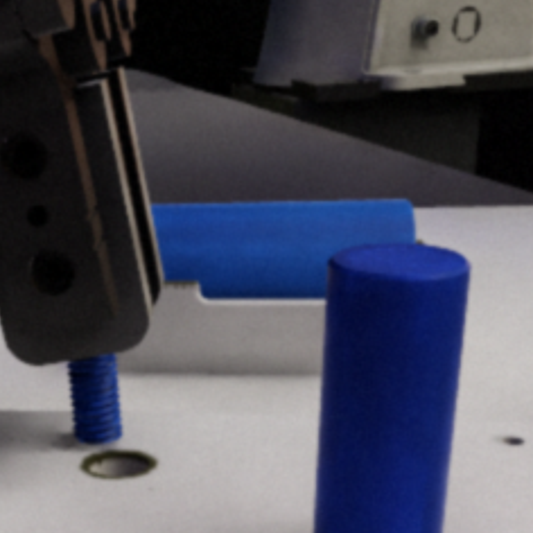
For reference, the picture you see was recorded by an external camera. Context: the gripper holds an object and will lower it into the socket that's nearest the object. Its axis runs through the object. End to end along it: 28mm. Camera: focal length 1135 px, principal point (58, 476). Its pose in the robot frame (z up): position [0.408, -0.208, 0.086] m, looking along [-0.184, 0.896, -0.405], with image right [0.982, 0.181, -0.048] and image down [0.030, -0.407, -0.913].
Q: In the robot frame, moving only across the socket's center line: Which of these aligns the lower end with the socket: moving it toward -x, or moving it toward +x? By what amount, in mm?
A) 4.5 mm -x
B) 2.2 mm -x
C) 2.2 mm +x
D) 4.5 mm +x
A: D
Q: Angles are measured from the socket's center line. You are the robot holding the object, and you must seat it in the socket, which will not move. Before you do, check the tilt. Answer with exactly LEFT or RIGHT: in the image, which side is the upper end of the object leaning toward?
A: LEFT
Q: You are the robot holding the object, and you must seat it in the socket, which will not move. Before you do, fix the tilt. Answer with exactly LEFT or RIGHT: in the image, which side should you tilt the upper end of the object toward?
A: RIGHT
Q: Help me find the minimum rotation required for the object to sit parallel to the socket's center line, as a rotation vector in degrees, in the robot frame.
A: [-1, 3, 0]
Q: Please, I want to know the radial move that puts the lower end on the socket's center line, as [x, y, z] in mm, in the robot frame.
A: [4.5, -9.2, 0.0]
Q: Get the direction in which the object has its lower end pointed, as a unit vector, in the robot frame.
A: [0.06, 0.02, -1.00]
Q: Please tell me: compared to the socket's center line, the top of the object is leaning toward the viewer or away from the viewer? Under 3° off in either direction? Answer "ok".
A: ok
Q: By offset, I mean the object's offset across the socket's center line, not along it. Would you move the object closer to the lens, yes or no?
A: Yes
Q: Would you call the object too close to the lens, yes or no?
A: No
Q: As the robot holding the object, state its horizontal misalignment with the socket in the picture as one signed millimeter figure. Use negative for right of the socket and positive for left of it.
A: +3.1 mm
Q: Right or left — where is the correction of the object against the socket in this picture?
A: Right
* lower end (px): (98, 436)
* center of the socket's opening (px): (118, 463)
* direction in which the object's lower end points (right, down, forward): [0.11, 0.91, 0.41]
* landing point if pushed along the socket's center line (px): (98, 440)
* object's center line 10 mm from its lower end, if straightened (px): (96, 379)
